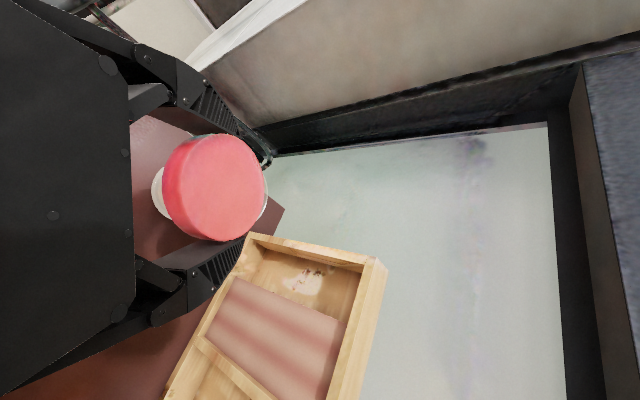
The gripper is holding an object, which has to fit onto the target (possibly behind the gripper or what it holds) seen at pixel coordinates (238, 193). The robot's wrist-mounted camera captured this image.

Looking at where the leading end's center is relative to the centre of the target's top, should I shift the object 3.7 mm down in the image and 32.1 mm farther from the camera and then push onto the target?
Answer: No. Swing the object's back end 14° closer to the camera, pivoting on its leading end. Then make that move, and guide it straight on.
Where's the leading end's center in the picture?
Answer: [214, 187]
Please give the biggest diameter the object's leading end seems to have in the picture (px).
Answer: 104 px
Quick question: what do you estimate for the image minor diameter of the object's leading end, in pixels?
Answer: 88 px
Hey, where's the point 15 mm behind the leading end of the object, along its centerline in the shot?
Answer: [230, 187]
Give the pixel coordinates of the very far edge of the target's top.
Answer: [268, 193]
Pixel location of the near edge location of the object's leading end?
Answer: [161, 185]
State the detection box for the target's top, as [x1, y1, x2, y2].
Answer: [201, 156, 267, 229]
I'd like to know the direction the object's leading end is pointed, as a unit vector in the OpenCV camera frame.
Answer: [-0.91, -0.02, 0.41]
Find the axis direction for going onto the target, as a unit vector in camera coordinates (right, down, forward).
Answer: [-0.79, -0.04, 0.61]
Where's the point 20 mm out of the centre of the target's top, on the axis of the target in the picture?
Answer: [252, 193]
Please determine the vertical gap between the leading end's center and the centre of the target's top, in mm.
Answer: 20.5 mm
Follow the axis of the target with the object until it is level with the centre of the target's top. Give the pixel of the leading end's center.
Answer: [201, 187]
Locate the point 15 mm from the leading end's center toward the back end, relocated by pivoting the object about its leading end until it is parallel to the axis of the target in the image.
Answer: [226, 188]
